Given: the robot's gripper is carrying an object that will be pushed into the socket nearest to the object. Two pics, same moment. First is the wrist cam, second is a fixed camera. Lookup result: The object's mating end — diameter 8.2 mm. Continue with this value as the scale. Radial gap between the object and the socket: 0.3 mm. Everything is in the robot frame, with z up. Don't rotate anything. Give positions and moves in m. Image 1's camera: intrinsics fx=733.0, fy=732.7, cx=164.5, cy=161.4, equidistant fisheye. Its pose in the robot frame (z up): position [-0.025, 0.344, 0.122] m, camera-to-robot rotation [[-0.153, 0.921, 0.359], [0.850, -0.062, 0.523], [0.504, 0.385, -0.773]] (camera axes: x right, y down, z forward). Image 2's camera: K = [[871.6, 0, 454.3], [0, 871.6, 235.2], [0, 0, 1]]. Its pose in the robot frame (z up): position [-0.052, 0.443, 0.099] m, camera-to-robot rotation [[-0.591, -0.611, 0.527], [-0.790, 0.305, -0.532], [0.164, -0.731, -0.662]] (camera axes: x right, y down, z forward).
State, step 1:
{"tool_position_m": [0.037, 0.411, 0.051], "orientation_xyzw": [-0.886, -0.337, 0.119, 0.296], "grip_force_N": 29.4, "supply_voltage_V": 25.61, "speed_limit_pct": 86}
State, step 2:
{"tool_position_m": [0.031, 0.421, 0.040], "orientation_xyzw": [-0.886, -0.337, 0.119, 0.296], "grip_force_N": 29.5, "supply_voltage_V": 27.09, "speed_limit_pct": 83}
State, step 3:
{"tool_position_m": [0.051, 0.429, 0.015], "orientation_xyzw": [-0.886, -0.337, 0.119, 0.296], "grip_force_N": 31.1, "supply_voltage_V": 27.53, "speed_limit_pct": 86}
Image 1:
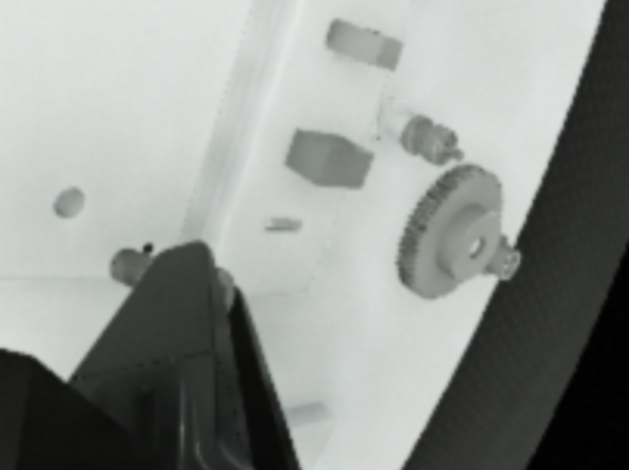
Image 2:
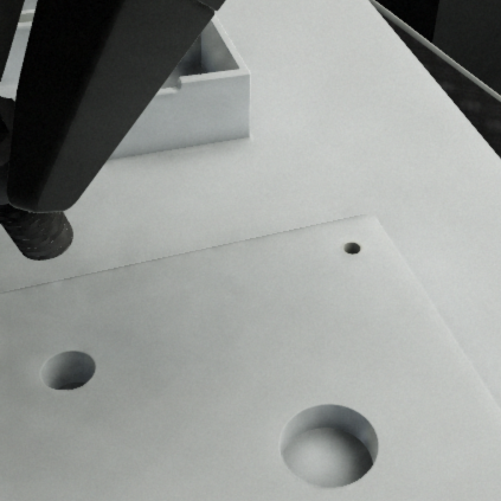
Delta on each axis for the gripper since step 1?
[0.014, 0.018, -0.036]

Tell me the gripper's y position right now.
0.429
